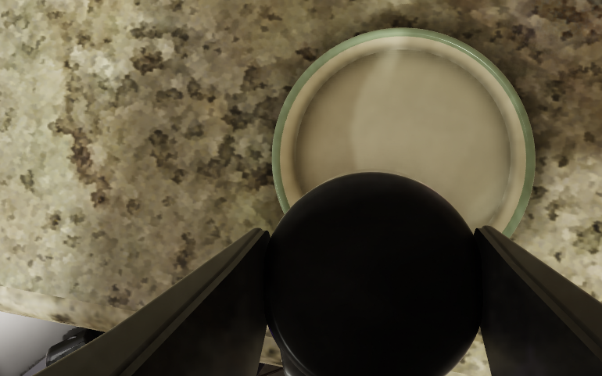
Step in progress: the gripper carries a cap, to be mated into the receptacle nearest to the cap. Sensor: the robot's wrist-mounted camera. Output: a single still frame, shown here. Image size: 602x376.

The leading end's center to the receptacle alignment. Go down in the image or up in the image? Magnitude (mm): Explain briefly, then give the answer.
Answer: Leading end at [373, 265], receptacle at [399, 158]
Gap along the axis ≈ 30.6 mm
Pushed straight in, it lands at [382, 232]
Its miss has a component of 75.0 px down in the image
Scale that way ≈ 3.6 px/mm
Offset = 75.0 / 3.6 = 20.8 mm
Answer: up, 20.8 mm
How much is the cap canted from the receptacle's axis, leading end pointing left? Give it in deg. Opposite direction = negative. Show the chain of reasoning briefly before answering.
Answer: Leading end at [373, 265]
10 mm back along its center line: [372, 281]
If it were straight, that would be at [369, 281]
The difference has a component of 3.5 px right
At about 5.4 px/mm, that's 3.5 / 5.4 = 0.6 mm
Its rear end leans asin(0.6 / 10) = 3° that way, so its leading end points left
Answer: +3
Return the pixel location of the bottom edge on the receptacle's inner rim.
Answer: [399, 284]
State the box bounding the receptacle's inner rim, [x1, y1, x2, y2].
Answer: [278, 34, 527, 283]
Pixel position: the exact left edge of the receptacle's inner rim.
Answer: [277, 157]
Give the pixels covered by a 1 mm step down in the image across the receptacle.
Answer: 3.6
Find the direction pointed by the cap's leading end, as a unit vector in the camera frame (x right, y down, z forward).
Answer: [0.04, 0.03, 1.00]
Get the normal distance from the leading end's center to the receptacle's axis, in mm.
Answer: 21.4 mm
